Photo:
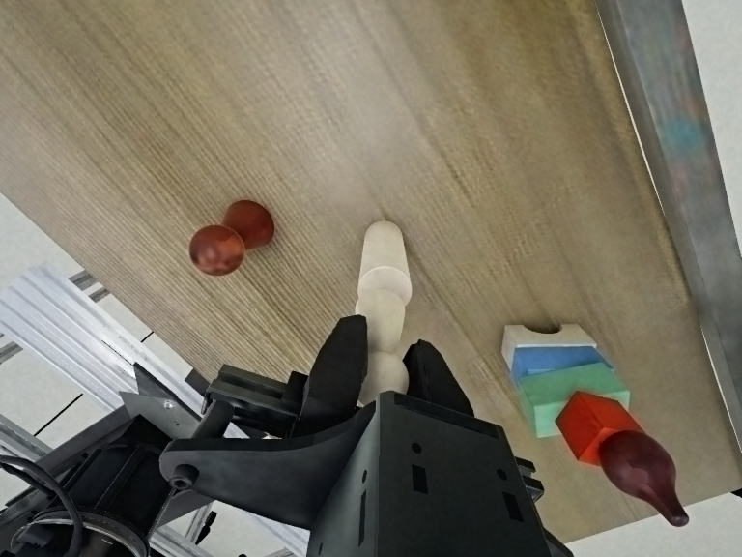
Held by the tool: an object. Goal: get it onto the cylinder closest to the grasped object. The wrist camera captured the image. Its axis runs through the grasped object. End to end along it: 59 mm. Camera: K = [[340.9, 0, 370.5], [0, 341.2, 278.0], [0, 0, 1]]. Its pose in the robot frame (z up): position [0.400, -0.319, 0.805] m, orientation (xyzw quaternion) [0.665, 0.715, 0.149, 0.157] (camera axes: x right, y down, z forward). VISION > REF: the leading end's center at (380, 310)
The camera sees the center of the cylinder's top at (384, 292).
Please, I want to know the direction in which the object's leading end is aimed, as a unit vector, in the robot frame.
[-0.01, 0.00, -1.00]
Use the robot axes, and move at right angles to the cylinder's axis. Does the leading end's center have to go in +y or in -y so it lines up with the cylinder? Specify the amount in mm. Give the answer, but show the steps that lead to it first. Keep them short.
Move right ≈ 2.5 mm, along [-0.09, 1.00, 0.00]
Move away from the camera ≈ 0.3 mm, along [1.00, 0.09, 0.00]
y: 2.5 × 1.0 + 0.3 × 0.09 = 2.5 mm
Answer: 2.5 mm +y
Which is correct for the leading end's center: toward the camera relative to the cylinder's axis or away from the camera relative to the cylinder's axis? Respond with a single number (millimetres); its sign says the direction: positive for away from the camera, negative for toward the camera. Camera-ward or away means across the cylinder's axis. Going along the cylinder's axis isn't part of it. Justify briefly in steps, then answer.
Leading end at (380, 310), cylinder at (384, 292)
Gap along the axis ≈ 19.0 mm
Pushed straight on, it lands at (380, 292)
Its miss has a component of 0.4 px toward the camera
Scale that way ≈ 1.66 px/mm
Offset = 0.4 / 1.66 = 0.2 mm
Answer: -0.2
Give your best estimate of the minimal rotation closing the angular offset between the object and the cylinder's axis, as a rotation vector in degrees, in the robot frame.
[0, 0, 0]
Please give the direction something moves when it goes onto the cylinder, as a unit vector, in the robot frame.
[0.00, 0.00, -1.00]
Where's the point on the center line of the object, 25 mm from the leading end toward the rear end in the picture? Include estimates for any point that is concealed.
(379, 340)
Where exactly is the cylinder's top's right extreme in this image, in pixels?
(412, 292)
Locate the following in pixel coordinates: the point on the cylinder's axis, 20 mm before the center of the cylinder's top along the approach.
(385, 311)
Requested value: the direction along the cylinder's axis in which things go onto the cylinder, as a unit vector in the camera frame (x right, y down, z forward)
[0.03, -0.42, 0.91]
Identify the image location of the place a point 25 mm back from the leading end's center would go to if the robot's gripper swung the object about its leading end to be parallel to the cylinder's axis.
(379, 340)
